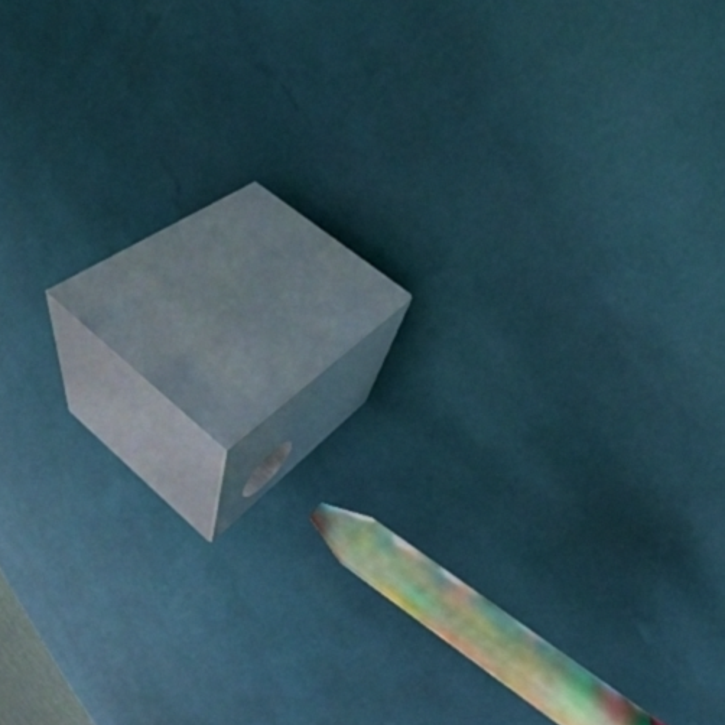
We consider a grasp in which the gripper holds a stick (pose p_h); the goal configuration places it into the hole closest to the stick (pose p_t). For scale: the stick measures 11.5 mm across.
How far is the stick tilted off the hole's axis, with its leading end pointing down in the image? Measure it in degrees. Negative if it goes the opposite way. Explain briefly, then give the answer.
Leading end at (315, 510)
50 mm back along its center line: (520, 658)
If it were straight, that would be at (506, 676)
The difference has a component of 22.3 px up in the image
At about 5.13 px/mm, that's 22.3 / 5.13 = 4.3 mm
Its rear end leans asin(4.3 / 50) = 5° that way, so its leading end points down in the image
Final answer: 5

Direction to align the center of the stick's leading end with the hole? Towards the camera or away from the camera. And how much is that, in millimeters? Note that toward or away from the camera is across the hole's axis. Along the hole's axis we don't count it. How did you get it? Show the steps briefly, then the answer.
Leading end at (315, 510), hole at (267, 469)
Gap along the axis ≈ 12.8 mm
Pushed straight in, it lands at (271, 472)
Its miss has a component of 5.1 px away from the camera
Scale that way ≈ 1.13 px/mm
Offset = 5.1 / 1.13 = 4.5 mm
Final answer: Towards, 4.5 mm
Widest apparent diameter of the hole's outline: 72 px
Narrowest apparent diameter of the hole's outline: 18 px
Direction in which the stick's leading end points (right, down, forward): [-0.80, -0.55, 0.25]
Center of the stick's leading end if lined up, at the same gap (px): (312, 508)
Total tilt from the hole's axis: 5°
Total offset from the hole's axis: 4.5 mm
